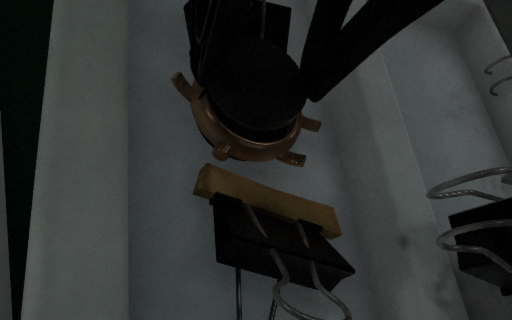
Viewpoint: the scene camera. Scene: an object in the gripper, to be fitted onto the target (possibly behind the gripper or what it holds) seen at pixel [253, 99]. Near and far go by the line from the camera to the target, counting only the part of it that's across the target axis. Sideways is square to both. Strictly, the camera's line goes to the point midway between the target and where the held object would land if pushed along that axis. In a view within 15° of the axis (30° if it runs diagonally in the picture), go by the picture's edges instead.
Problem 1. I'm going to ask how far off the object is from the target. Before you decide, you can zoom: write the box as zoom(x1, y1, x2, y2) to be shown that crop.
zoom(100, 0, 340, 240)
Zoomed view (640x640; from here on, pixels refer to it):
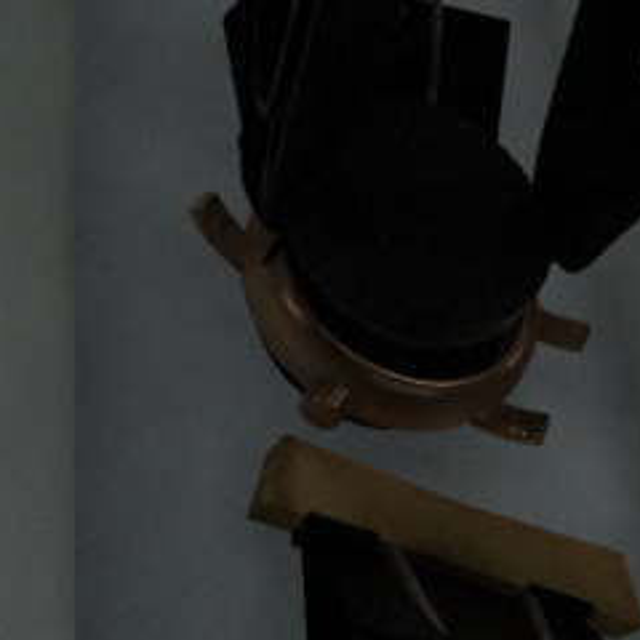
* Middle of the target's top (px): (409, 264)
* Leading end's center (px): (408, 235)
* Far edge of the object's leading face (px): (461, 164)
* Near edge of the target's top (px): (340, 361)
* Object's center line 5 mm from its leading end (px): (425, 212)
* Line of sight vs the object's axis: 45°
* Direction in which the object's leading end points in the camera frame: [-0.41, 0.47, 0.78]
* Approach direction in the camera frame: [-0.42, 0.46, 0.78]
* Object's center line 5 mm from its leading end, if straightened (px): (425, 212)
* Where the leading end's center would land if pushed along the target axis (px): (396, 253)
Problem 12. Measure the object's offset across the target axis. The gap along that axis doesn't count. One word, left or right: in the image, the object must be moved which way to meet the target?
right
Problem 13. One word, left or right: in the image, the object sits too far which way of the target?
left
